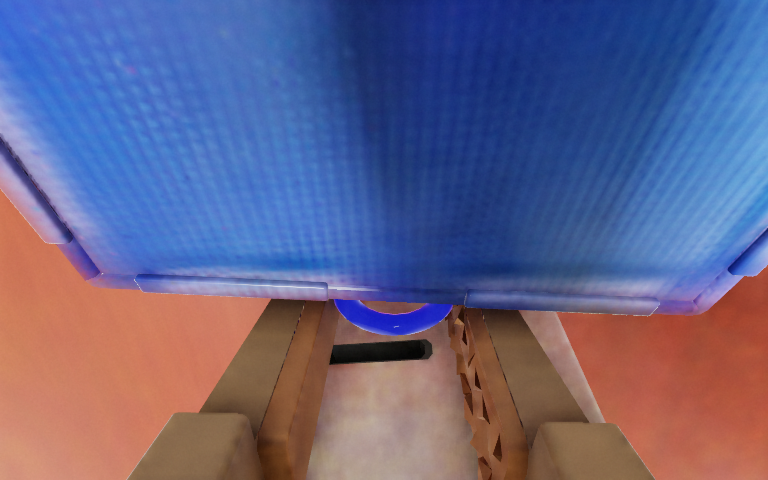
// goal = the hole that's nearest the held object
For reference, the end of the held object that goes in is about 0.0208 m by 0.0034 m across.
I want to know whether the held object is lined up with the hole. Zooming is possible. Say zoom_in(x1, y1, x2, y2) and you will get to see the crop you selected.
zoom_in(170, 0, 620, 450)
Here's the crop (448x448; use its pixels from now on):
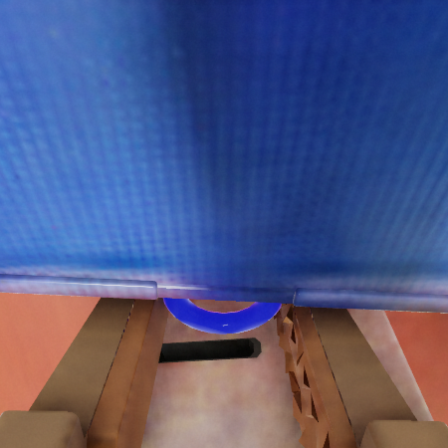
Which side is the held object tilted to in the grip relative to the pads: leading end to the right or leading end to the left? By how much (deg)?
2 degrees left
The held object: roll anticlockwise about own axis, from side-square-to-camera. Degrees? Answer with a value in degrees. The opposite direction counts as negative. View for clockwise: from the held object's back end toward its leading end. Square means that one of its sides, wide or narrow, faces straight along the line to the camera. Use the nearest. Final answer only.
+3
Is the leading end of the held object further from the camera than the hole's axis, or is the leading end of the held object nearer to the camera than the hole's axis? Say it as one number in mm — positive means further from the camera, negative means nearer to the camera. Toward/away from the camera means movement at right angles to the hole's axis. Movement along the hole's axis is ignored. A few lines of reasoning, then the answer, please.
Leading end at [220, 329], hole at [203, 350]
Gap along the axis ≈ 8.7 mm
Pushed straight in, it lands at [224, 353]
Its miss has a component of 7.9 px nearer to the camera
Scale that way ≈ 4.22 px/mm
Offset = 7.9 / 4.22 = 1.9 mm
So: -1.9
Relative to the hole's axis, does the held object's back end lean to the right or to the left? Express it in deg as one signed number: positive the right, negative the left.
+9
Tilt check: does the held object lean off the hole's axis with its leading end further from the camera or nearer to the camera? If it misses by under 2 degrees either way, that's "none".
Further
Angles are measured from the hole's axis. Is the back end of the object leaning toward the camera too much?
Yes
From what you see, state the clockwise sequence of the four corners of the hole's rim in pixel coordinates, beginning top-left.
[155, 345], [252, 338], [254, 356], [152, 362]
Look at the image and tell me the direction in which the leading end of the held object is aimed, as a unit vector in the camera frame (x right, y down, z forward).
[-0.04, 0.75, 0.66]
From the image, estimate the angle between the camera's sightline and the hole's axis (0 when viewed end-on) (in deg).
32
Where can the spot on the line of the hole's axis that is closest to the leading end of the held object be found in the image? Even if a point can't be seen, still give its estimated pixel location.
[196, 326]
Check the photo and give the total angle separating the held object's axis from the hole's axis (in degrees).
9
